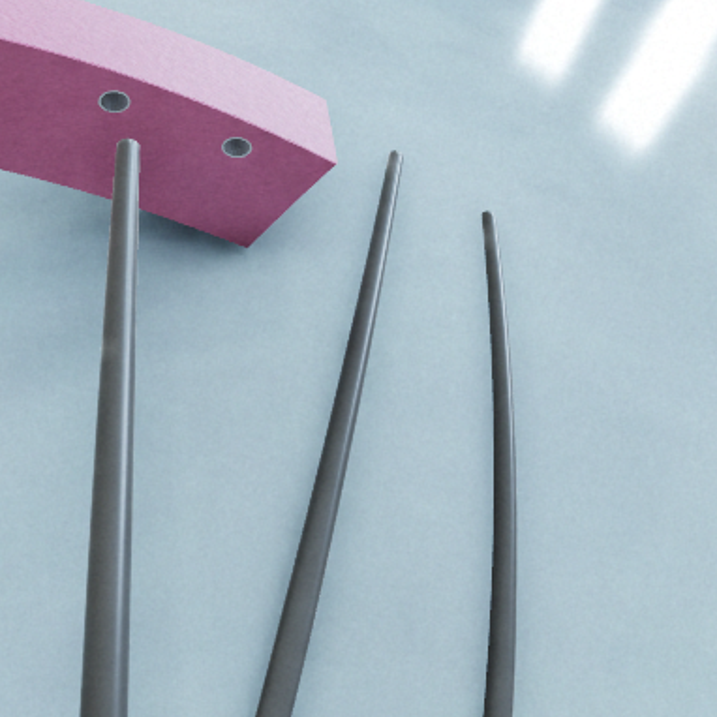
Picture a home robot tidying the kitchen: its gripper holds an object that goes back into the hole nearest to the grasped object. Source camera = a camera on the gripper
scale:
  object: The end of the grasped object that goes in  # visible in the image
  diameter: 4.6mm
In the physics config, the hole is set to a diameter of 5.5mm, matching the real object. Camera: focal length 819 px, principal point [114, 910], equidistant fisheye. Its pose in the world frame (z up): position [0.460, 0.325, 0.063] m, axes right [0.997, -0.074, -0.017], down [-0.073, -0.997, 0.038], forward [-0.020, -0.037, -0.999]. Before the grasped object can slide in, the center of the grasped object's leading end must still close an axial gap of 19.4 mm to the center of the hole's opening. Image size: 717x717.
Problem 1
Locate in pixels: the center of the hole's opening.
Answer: [114, 101]
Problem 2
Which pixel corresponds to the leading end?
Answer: [127, 144]
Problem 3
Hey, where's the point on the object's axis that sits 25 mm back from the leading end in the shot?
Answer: [124, 217]
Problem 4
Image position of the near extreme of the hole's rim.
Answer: [114, 92]
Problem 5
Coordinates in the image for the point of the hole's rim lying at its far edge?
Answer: [113, 111]
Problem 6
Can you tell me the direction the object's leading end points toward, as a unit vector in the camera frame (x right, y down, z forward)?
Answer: [0.03, -1.00, 0.03]
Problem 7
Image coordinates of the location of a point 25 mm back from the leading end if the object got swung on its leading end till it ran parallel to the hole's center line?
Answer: [124, 224]
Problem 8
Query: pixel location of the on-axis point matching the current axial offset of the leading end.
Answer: [111, 153]
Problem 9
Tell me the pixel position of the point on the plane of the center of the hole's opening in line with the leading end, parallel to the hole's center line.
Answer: [130, 93]
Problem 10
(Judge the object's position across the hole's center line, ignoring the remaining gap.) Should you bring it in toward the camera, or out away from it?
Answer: Out away from it
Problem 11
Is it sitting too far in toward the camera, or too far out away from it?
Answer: Too far in toward the camera
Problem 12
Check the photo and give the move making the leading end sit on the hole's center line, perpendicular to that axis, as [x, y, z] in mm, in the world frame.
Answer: [-3.2, 0.3, -2.6]
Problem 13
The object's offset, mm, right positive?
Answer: 3.1 mm
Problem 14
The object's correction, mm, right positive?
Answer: -3.1 mm
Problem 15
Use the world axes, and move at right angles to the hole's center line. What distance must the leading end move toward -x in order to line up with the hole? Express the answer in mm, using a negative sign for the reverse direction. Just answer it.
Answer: 3.2
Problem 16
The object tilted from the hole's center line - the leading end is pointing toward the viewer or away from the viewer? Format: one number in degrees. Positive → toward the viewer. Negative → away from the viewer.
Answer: -4
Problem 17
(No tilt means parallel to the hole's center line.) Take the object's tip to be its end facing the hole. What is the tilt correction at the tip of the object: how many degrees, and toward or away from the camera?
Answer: 4° toward the camera
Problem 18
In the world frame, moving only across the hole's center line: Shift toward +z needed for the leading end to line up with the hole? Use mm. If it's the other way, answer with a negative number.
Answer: -2.6
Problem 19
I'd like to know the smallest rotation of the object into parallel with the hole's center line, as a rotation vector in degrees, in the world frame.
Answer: [4, 0, 0]
